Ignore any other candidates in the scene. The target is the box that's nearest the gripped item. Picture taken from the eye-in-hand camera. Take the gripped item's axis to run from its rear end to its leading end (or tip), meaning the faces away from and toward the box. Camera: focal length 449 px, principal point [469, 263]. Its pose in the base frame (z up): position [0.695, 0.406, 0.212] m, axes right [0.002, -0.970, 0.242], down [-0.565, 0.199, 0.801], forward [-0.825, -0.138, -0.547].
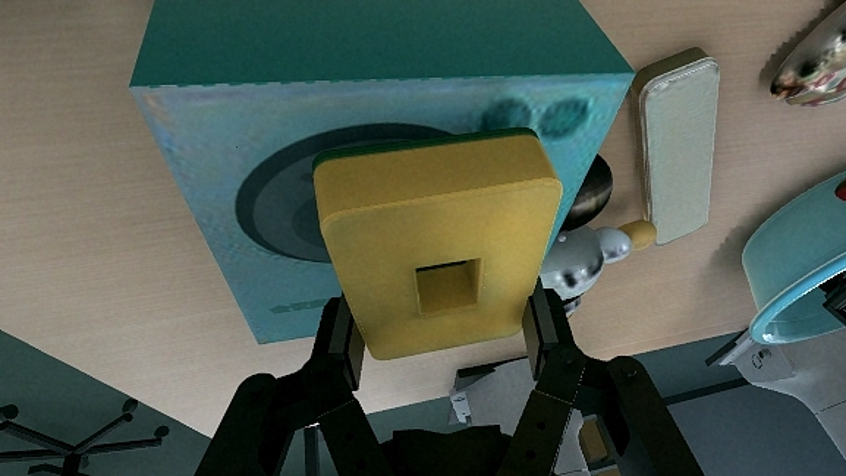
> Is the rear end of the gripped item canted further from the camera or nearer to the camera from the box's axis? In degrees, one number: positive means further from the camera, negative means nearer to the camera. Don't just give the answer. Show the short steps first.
If it were straight, the gripped item would be seen about 53° from end-on
It's seen about 55° from end-on
Its rear end leans 55 - 53 = 2° further from the camera, so its leading end points nearer to the camera
So: 2

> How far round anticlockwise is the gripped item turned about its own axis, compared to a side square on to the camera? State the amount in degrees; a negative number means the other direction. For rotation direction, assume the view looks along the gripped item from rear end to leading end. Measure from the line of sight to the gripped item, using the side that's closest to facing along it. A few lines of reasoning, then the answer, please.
Across its leading end, its midline runs from [344, 253] to [521, 225]
Square to the camera, that would run from [346, 258] to [521, 220]
So it's rolled about 5° clockwise
So: -5

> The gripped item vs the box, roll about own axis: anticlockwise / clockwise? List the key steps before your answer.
Across its leading end, its midline runs from [344, 253] to [521, 225]
Matched to the box, that would run from [342, 247] to [519, 231]
So it's rolled about 6° anticlockwise
So: anticlockwise

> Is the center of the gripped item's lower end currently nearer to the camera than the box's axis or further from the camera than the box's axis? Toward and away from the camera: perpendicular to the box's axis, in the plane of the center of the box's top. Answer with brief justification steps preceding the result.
Leading end at [435, 239], box at [406, 238]
Gap along the axis ≈ 18.5 mm
Pushed straight on, it lands at [425, 203]
Its miss has a component of 30.2 px nearer to the camera
Scale that way ≈ 1.57 px/mm
Offset = 30.2 / 1.57 = 19.2 mm
So: nearer

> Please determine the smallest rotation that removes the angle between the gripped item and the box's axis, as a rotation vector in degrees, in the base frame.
[2, 2, 0]

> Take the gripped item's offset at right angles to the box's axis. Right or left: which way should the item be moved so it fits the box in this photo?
left

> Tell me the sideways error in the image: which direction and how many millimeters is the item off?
Right, 11.0 mm

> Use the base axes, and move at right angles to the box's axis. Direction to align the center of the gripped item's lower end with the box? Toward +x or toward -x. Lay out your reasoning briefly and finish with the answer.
Move to the right ≈ -11.0 mm, along [0.05, -1.00, 0.00]
Move further from the camera ≈ 19.2 mm, along [-1.00, -0.05, 0.00]
x: -11.0 × 0.05 + 19.2 × -1.0 = -19.8 mm
So: -x

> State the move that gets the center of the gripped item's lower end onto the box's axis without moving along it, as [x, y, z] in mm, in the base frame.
[-19.8, 9.9, 0.0]
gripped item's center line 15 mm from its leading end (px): [442, 272]
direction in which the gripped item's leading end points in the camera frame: [-0.22, -0.83, 0.52]
